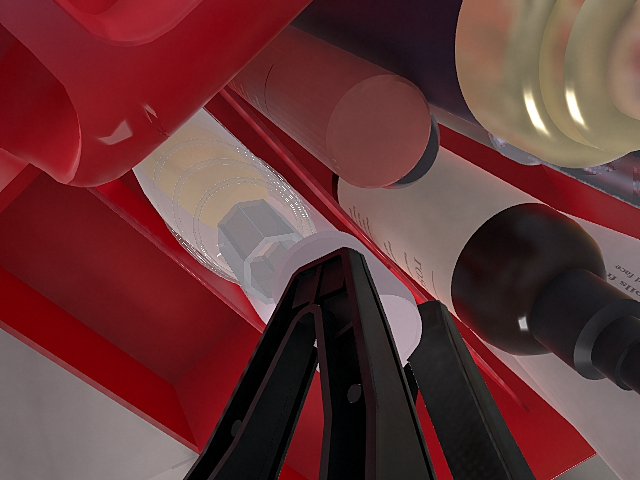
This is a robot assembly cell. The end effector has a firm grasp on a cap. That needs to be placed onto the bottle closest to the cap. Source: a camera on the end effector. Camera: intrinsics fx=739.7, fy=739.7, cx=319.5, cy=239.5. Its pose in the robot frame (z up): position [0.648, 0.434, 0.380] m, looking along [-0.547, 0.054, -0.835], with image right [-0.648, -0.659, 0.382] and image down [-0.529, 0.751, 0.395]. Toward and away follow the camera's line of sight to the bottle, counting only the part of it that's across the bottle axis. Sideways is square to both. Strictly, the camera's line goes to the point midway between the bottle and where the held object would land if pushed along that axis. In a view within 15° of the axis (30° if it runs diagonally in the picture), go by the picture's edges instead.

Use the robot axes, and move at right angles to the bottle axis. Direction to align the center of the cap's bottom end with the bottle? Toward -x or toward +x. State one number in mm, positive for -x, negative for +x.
-2.6
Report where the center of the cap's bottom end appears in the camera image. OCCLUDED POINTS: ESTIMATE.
(321, 278)
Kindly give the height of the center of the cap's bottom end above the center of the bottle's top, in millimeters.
9.7
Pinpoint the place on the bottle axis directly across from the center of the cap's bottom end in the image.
(296, 290)
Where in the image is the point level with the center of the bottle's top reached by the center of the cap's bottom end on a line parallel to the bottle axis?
(303, 258)
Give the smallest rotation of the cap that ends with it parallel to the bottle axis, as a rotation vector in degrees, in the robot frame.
[2, 2, 0]
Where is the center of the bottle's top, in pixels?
(280, 269)
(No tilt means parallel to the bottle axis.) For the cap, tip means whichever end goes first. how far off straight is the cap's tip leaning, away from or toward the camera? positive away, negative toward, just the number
-2°
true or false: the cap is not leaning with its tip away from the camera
true
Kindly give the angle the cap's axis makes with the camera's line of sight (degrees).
38
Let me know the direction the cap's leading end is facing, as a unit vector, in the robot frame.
[0.03, -0.03, -1.00]
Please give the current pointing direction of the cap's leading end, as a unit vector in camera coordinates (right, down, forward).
[-0.38, -0.44, 0.81]
